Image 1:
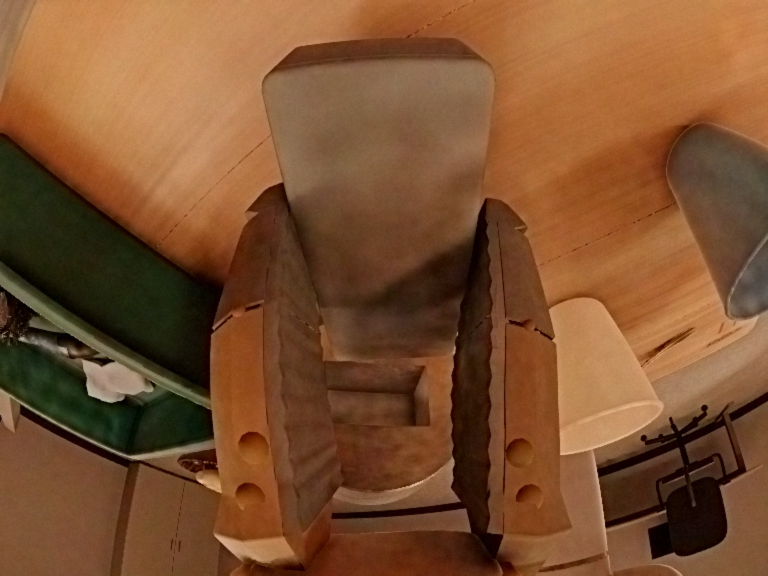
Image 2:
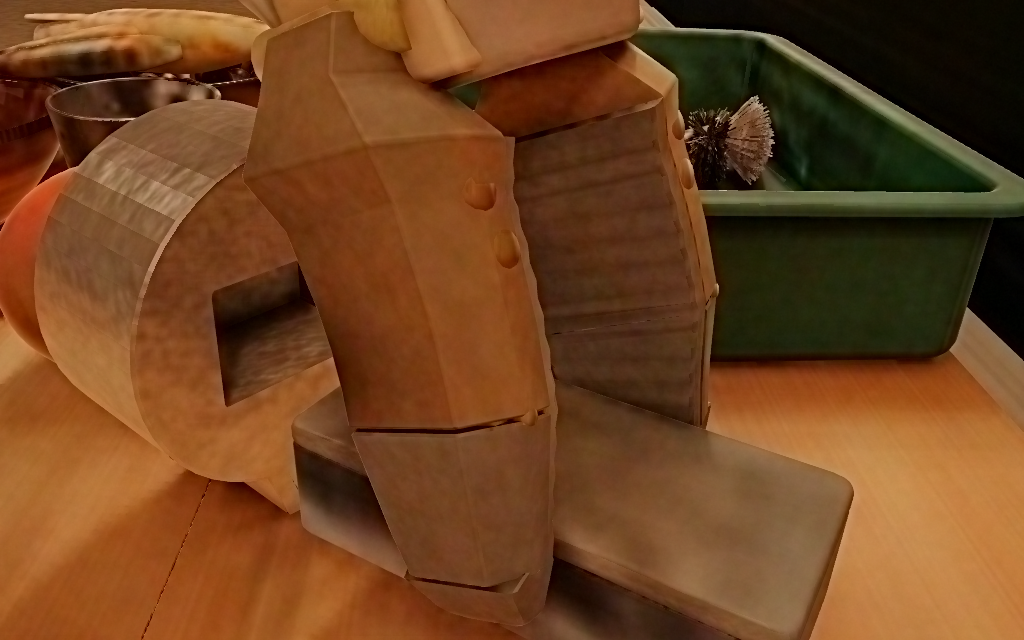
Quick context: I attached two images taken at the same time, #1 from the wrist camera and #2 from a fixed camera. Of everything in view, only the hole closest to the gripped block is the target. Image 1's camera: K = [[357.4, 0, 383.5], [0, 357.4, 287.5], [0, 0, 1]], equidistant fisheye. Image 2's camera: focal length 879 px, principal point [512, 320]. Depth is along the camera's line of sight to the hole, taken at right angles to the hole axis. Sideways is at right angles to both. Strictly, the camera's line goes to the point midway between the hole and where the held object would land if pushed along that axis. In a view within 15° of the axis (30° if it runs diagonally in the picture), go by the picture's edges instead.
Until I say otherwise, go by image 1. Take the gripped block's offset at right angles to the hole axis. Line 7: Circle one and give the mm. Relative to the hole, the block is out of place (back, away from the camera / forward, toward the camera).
Back, away from the camera, 21 mm
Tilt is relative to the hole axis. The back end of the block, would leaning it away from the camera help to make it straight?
Yes
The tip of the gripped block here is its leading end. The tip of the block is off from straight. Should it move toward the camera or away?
toward
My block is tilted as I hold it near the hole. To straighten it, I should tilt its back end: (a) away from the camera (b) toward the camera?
a
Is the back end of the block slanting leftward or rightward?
It slants leftward.
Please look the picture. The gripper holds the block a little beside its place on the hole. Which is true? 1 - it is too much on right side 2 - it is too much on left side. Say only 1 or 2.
1
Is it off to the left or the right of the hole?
right
